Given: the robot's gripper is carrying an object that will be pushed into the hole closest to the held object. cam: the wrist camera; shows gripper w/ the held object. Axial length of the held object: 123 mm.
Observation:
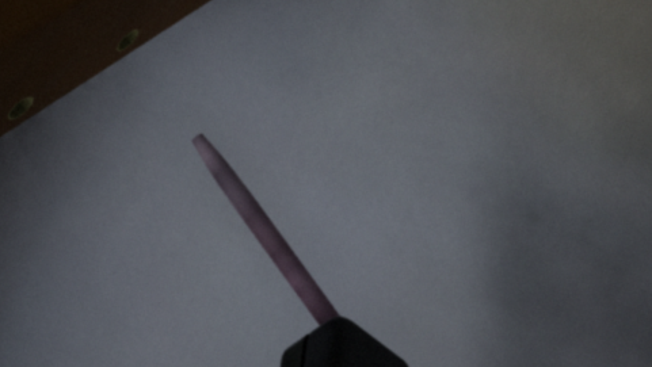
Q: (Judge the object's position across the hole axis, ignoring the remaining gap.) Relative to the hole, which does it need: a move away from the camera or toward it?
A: toward
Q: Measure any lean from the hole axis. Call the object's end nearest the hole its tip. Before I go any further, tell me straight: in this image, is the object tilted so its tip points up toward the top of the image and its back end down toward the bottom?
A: Yes
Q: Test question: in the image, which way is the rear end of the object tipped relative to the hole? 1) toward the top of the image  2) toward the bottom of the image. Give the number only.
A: 2
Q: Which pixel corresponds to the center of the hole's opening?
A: (127, 40)
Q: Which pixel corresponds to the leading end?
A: (196, 137)
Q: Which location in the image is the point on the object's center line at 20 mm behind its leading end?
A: (256, 220)
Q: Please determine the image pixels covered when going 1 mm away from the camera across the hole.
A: 1.8
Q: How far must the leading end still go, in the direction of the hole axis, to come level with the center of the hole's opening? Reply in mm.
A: 21.9 mm
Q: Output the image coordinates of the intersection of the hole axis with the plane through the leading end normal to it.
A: (209, 118)
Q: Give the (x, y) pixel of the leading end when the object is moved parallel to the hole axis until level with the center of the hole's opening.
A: (117, 60)
